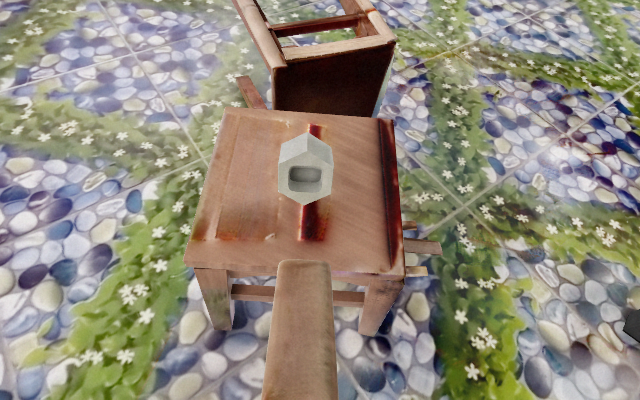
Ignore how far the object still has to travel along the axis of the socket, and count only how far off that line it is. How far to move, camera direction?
5.6 mm away from the camera.
